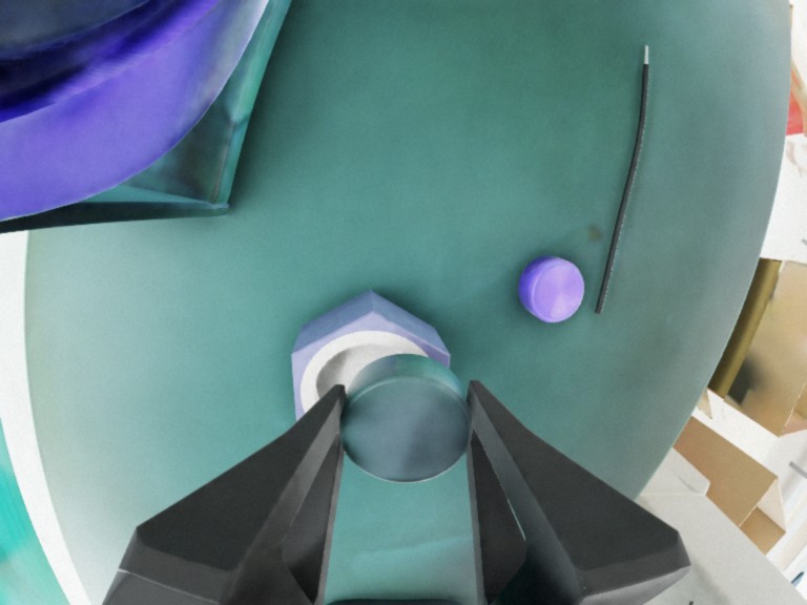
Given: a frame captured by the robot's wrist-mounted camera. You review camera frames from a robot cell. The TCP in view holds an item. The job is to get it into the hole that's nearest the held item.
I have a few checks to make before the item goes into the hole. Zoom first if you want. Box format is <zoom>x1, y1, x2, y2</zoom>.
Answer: <zoom>210, 200, 520, 510</zoom>
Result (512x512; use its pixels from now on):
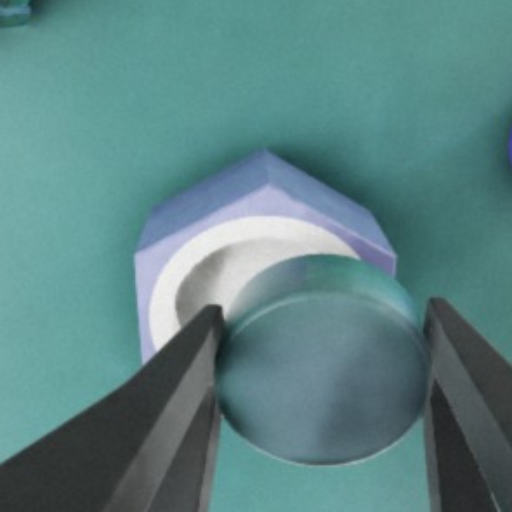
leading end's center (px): (322, 343)
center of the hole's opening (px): (265, 324)
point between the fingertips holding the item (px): (324, 327)
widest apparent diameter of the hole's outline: 188 px
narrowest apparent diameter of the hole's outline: 160 px
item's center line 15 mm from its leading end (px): (322, 388)
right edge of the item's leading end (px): (421, 331)
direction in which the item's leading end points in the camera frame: [0.00, -0.28, 0.96]
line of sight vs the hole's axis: 30 degrees
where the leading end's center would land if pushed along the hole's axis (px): (315, 313)

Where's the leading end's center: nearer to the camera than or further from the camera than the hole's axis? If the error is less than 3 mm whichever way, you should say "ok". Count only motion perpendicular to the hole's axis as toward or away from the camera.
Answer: ok

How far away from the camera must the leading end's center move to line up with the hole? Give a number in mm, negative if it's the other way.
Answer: 1

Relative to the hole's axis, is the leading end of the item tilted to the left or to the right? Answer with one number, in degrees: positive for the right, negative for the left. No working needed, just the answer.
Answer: 7

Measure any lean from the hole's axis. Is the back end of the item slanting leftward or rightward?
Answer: It slants leftward.
